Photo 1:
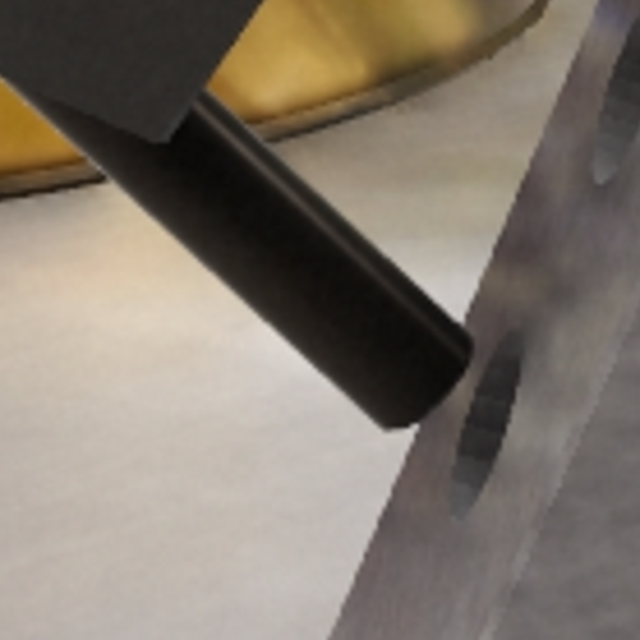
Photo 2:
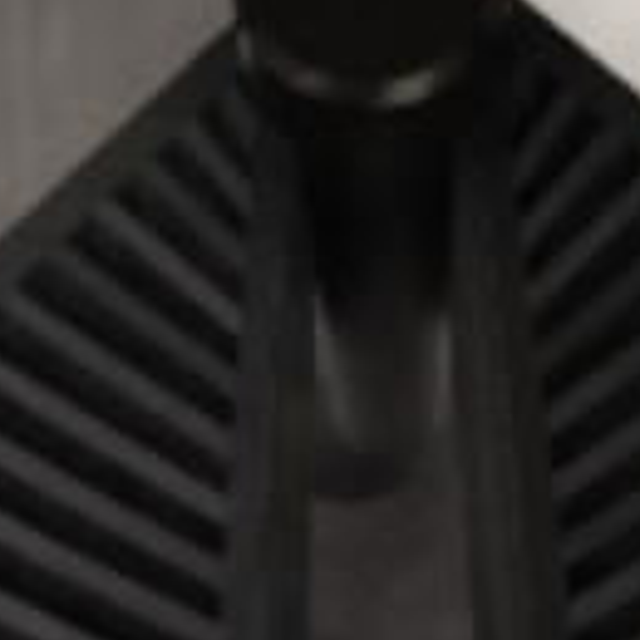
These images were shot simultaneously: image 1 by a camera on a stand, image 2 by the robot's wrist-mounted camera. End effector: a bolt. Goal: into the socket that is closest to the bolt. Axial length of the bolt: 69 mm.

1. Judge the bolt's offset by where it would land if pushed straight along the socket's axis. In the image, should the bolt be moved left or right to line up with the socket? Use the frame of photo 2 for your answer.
Left
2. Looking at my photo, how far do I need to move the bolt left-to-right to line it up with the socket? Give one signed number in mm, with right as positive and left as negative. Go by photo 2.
-3.3 mm
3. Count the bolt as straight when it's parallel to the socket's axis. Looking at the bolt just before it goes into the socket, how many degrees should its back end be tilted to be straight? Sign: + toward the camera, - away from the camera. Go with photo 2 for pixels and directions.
-25°
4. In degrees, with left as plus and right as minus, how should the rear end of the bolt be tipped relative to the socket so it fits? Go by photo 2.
-2°
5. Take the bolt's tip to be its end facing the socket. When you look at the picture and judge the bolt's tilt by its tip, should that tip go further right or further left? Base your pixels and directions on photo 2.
The tip should go further left.
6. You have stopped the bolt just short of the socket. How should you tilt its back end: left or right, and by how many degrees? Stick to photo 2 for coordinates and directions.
Right, 2°
